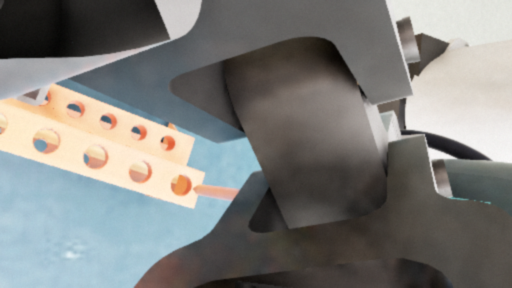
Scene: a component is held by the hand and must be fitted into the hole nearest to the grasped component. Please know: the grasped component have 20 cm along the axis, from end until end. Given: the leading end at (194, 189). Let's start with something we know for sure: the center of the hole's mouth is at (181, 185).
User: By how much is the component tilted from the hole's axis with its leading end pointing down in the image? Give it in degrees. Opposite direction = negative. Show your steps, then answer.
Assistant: Leading end at (194, 189)
50 mm back along its center line: (228, 194)
If it were straight, that would be at (235, 196)
The difference has a component of 0.7 px up in the image
At about 2.24 px/mm, that's 0.7 / 2.24 = 0.3 mm
Its back end leans asin(0.3 / 50) = 0° that way
Final answer: 0

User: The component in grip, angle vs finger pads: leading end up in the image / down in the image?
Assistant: down

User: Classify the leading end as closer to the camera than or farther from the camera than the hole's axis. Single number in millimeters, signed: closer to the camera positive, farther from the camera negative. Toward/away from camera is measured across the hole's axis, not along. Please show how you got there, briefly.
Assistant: Leading end at (194, 189), hole at (181, 185)
Gap along the axis ≈ 16.5 mm
Pushed straight in, it lands at (184, 187)
Its miss has a component of 3.2 px farther from the camera
Scale that way ≈ 1.63 px/mm
Offset = 3.2 / 1.63 = 2.0 mm
Final answer: -2.0

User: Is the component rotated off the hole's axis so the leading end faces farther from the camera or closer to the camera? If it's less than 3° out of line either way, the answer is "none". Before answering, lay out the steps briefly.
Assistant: Leading end at (194, 189)
50 mm back along its center line: (228, 194)
If it were straight, that would be at (235, 196)
The difference has a component of 6.4 px closer to the camera
At about 1.99 px/mm, that's 6.4 / 1.99 = 3.2 mm
Its back end leans asin(3.2 / 50) = 4° that way, so its leading end points farther from the camera
Final answer: farther
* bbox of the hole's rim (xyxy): [171, 174, 191, 195]
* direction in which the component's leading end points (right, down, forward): [-0.43, 0.04, 0.90]
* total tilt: 4°
